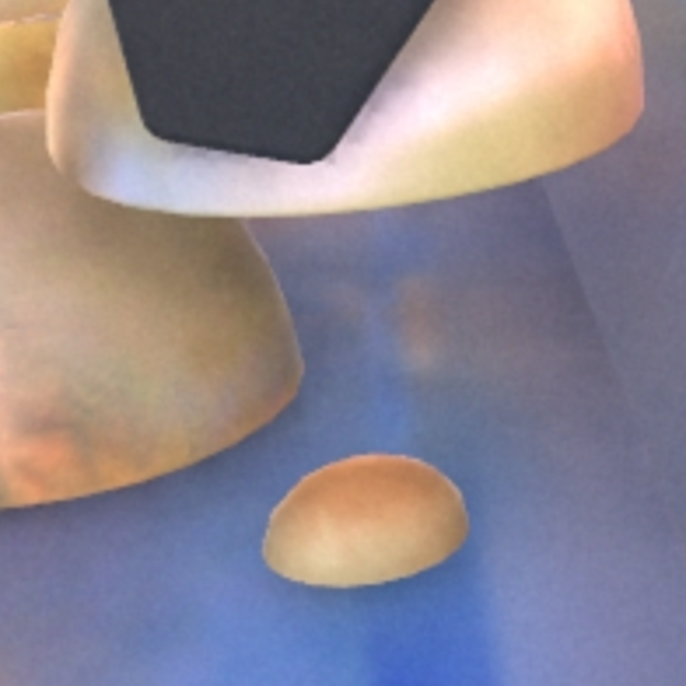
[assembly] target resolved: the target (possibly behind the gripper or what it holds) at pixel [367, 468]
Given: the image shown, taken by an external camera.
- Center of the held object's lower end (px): [331, 119]
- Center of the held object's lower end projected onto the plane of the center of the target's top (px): [334, 445]

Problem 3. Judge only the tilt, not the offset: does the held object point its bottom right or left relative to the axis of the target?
Right

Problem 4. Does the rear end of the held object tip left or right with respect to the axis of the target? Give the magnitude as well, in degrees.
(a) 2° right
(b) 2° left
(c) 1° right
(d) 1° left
b
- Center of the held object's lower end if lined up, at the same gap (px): [369, 132]

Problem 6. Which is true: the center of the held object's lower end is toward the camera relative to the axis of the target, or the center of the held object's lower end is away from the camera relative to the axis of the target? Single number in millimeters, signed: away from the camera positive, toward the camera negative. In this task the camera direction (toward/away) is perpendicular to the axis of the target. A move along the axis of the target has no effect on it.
5.3

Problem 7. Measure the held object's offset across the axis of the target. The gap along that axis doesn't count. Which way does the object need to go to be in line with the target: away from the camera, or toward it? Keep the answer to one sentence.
It needs to go toward the camera.
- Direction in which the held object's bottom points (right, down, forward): [0.12, 0.83, 0.54]
